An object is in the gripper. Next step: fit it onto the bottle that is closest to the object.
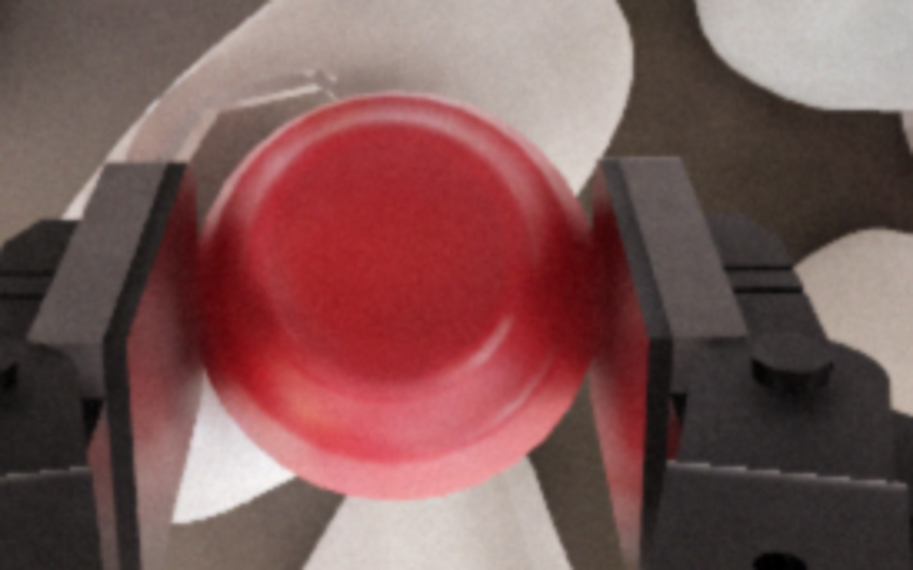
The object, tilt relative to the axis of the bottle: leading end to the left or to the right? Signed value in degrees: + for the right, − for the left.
1

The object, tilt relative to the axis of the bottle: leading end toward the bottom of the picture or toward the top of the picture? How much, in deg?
Down, 10°

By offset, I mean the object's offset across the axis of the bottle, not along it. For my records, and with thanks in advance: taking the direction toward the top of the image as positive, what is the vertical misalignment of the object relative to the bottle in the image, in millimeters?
-5.5 mm

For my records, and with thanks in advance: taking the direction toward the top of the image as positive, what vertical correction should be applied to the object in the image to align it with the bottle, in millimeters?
+5.5 mm
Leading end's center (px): [396, 294]
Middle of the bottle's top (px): [290, 226]
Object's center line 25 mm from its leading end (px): [389, 262]
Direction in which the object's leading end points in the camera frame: [0.00, 0.14, 0.99]
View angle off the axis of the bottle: 4°

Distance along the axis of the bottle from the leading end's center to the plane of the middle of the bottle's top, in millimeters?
Hard to tell from nearly end-on: roughly 0 to 9 mm. A side view would settle it.
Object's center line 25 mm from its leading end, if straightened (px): [394, 320]
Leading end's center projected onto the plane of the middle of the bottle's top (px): [397, 288]
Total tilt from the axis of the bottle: 10°
